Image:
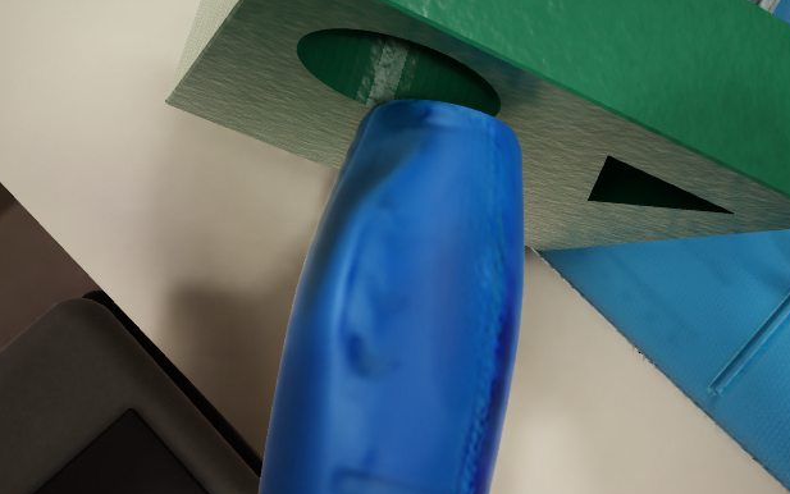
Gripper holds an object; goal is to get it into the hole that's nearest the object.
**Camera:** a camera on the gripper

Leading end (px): [443, 123]
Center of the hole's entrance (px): [398, 81]
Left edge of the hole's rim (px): [296, 50]
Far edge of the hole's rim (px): [391, 114]
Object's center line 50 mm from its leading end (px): [392, 389]
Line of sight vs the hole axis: 70°
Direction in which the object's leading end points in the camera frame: [0.19, -0.97, 0.17]
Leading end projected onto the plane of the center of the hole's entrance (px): [451, 96]

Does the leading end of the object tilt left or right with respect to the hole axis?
Left

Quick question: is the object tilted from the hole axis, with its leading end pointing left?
Yes
